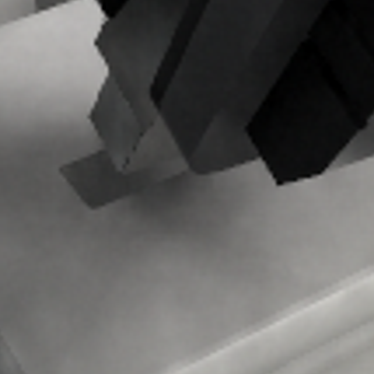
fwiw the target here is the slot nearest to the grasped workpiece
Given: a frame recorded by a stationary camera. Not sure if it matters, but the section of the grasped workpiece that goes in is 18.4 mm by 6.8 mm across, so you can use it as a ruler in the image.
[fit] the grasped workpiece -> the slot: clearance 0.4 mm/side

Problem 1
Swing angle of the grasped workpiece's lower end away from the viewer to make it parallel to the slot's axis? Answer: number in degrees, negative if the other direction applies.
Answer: -17
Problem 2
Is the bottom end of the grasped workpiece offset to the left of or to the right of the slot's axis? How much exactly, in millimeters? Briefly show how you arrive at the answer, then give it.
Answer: Lower end at [186, 121], slot at [157, 153]
Gap along the axis ≈ 5.9 mm
Pushed straight in, it lands at [187, 168]
Its miss has a component of 29.0 px to the right
Scale that way ≈ 9.83 px/mm
Offset = 29.0 / 9.83 = 3.0 mm
Answer: Right, 3.0 mm
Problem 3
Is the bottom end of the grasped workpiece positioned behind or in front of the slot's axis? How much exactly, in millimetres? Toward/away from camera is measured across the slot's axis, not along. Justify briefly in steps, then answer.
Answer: Lower end at [186, 121], slot at [157, 153]
Gap along the axis ≈ 5.9 mm
Pushed straight in, it lands at [187, 168]
Its miss has a component of 16.6 px toward the viewer
Scale that way ≈ 6.33 px/mm
Offset = 16.6 / 6.33 = 2.6 mm
Answer: In front, 2.6 mm
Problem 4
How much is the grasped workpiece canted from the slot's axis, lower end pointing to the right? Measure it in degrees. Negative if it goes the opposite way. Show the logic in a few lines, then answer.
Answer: Lower end at [186, 121]
10 mm back along its center line: [224, 57]
If it were straight, that would be at [184, 32]
The difference has a component of 38.5 px to the right
At about 11.38 px/mm, that's 38.5 / 11.38 = 3.4 mm
Its top leans asin(3.4 / 10) = 20° that way, so its lower end points to the left
Answer: -20
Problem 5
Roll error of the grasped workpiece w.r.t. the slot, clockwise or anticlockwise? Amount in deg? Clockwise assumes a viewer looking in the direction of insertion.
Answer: 0°
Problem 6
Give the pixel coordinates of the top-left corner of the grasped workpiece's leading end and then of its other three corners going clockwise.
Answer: [88, 115], [245, 73], [278, 127], [120, 175]
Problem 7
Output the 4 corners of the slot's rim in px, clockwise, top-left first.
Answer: [57, 167], [217, 102], [257, 139], [91, 209]
